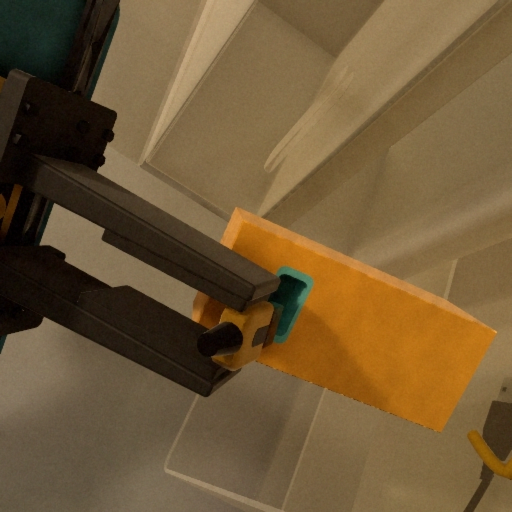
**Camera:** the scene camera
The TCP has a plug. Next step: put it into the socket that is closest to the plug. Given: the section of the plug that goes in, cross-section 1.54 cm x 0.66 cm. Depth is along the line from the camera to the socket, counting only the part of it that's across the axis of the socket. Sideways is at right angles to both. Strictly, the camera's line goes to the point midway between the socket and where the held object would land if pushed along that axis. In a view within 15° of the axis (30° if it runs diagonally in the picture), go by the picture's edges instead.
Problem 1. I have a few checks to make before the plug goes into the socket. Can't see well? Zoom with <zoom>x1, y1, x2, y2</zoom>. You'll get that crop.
<zoom>170, 180, 450, 460</zoom>
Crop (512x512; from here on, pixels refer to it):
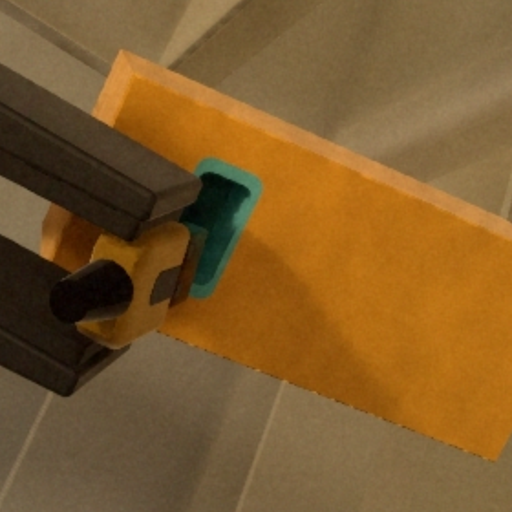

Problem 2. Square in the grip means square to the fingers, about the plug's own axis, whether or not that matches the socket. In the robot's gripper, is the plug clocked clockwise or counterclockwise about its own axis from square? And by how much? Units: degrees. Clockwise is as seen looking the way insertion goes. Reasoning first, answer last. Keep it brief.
Across its leading end, its midline runs from (174, 296) to (196, 224)
Square in the fingers, that would run from (170, 294) to (200, 226)
So it's rolled about 7° counterclockwise
=> counterclockwise, 7 deg

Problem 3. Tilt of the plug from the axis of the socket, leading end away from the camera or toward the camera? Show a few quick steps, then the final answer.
Leading end at (185, 260)
30 mm back along its center line: (102, 289)
If it were straight, that would be at (216, 343)
The difference has a component of 81.0 px toward the camera
At about 7.43 px/mm, that's 81.0 / 7.43 = 10.9 mm
Its tail end leans asin(10.9 / 30) = 21° that way, so its leading end points away from the camera
=> away

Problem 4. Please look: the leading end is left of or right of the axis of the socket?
left

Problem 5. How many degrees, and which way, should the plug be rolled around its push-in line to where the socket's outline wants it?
8° clockwise.

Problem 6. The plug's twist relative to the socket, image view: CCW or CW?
CCW

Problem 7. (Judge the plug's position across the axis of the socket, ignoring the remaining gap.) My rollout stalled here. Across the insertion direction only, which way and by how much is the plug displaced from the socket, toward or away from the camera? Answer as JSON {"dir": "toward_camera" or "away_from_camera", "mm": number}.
{"dir": "away_from_camera", "mm": 2.3}

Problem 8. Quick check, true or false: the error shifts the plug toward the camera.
False

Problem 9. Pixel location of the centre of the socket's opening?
(205, 229)

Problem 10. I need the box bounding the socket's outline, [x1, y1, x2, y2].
[155, 168, 255, 288]

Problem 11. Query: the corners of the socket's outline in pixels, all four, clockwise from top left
(203, 168), (255, 190), (207, 288), (155, 268)

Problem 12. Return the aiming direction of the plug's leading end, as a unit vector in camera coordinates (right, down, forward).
[0.38, 0.00, 0.93]

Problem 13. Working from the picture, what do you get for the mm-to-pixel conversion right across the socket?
6.3

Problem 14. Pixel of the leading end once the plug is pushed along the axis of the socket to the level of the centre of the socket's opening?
(182, 254)
